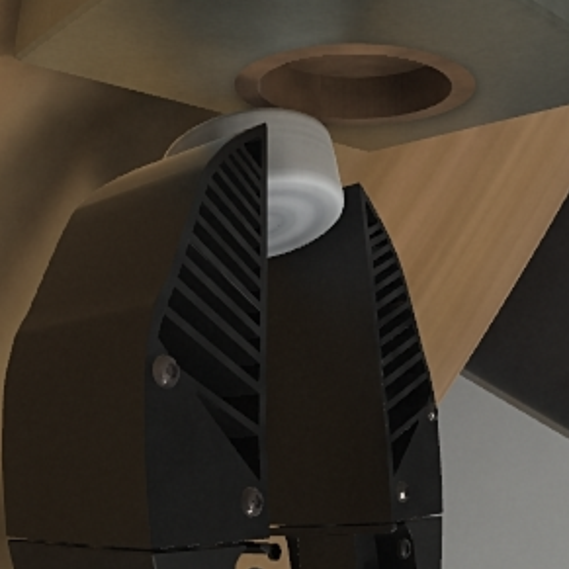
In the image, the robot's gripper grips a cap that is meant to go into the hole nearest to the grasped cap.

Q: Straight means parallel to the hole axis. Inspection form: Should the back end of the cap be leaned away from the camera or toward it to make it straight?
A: The back end should be leaned 18° away from the camera.
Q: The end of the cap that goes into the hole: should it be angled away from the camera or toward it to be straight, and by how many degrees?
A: Toward the camera, 18°
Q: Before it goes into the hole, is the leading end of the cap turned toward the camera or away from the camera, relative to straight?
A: away
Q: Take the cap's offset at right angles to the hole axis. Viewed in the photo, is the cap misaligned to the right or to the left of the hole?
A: Left
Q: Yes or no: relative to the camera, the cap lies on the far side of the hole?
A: Yes
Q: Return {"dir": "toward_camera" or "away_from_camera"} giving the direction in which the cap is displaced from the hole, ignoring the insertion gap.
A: {"dir": "away_from_camera"}
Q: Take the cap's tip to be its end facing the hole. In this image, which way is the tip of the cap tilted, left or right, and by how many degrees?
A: Left, 13 degrees
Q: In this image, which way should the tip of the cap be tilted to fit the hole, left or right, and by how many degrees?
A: Right, 13 degrees
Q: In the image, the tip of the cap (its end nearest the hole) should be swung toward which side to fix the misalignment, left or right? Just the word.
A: right
